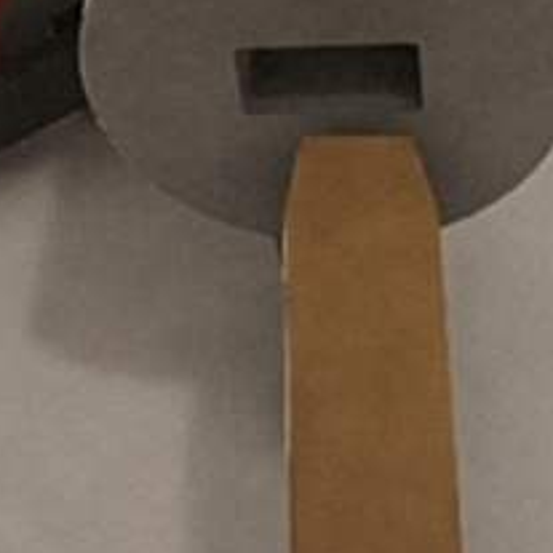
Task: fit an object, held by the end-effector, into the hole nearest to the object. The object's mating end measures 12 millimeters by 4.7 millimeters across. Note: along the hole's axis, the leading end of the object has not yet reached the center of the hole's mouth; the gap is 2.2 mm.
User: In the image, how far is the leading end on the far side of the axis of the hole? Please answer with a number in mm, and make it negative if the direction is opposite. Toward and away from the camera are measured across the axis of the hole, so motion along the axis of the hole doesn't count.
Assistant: 4
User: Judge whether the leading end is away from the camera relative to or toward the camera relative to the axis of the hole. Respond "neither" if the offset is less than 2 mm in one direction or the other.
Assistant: Away
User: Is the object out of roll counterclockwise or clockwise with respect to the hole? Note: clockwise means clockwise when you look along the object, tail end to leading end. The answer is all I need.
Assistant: Clockwise
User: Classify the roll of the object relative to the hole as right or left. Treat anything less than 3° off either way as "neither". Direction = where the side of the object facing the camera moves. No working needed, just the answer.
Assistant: Right
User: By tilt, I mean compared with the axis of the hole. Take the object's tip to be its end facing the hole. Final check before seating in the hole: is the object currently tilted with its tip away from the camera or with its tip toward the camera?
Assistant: It is tilted with its tip 7° toward the camera.
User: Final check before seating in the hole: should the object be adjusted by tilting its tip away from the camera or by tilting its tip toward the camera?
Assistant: It should be adjusted by tilting its tip 7° away from the camera.
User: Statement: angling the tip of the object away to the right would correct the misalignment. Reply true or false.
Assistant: true
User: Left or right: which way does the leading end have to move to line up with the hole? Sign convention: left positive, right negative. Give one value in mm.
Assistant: 3
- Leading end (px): [356, 140]
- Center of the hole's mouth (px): [329, 80]
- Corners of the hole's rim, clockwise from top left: [232, 48], [419, 42], [423, 111], [243, 115]
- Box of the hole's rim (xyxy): [232, 42, 423, 115]
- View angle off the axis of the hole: 43°
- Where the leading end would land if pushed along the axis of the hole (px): [357, 121]
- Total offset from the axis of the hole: 5 mm
